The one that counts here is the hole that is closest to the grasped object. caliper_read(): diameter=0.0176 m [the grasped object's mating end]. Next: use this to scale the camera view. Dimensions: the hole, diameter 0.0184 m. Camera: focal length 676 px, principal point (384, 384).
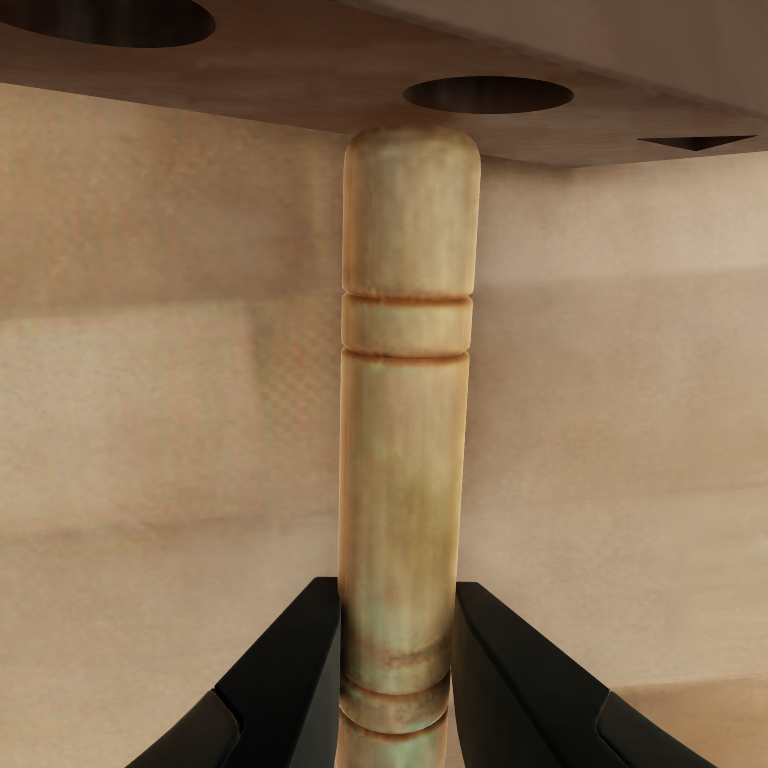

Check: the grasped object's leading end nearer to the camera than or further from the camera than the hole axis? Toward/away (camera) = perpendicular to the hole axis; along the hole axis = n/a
Further

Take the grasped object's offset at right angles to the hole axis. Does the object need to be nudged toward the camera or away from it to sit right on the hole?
Toward it

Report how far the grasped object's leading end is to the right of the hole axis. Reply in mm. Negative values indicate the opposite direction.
-8

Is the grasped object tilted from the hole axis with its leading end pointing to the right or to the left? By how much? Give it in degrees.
1° left

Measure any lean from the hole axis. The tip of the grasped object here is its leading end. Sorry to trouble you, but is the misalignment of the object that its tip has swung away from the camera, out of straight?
No

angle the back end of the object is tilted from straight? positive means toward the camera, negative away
-2°

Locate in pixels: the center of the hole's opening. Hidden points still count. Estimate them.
(486, 97)

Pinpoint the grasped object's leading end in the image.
(412, 128)

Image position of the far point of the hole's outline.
(481, 114)

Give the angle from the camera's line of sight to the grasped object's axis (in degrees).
82

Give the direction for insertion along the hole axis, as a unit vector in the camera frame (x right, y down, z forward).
[0.04, -0.98, -0.20]

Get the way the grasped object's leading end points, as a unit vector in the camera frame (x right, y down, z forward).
[0.02, -0.97, -0.23]

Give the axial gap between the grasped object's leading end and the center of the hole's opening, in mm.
2

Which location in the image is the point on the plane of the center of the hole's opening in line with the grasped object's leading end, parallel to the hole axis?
(413, 113)
